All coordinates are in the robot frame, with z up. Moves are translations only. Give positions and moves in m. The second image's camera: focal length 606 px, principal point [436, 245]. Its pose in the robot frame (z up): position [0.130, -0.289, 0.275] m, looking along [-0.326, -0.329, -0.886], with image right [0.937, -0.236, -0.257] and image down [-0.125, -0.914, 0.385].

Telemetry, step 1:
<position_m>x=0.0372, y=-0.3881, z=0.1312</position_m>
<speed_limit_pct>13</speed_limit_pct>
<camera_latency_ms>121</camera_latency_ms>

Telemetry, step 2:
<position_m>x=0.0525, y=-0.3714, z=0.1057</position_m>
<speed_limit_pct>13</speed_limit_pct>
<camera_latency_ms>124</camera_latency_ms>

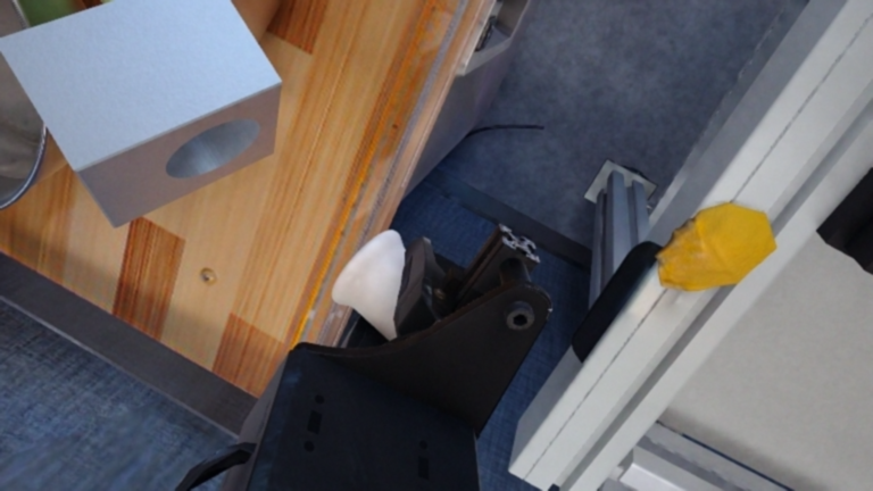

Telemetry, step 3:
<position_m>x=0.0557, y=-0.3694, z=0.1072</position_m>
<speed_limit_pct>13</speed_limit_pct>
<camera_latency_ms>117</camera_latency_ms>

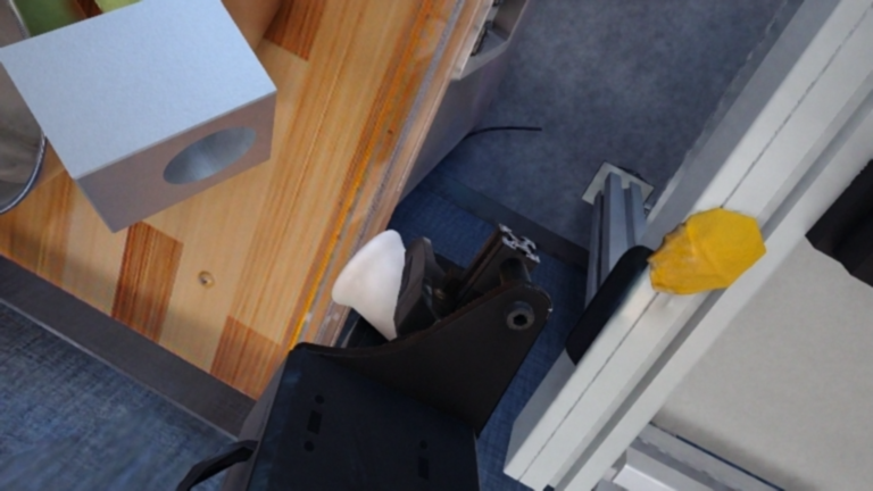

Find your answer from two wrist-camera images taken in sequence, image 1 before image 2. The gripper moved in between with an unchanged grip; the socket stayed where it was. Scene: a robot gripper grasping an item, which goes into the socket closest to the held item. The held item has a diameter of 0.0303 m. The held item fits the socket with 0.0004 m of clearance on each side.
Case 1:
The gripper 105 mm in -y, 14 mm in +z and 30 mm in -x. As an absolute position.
x=0.0257, y=-0.4744, z=0.1212
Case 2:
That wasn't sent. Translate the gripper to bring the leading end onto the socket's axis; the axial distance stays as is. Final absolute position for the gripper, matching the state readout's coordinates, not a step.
x=0.0417, y=-0.3709, z=0.1267
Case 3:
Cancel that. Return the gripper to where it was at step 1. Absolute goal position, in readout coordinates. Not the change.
x=0.0372, y=-0.3881, z=0.1312
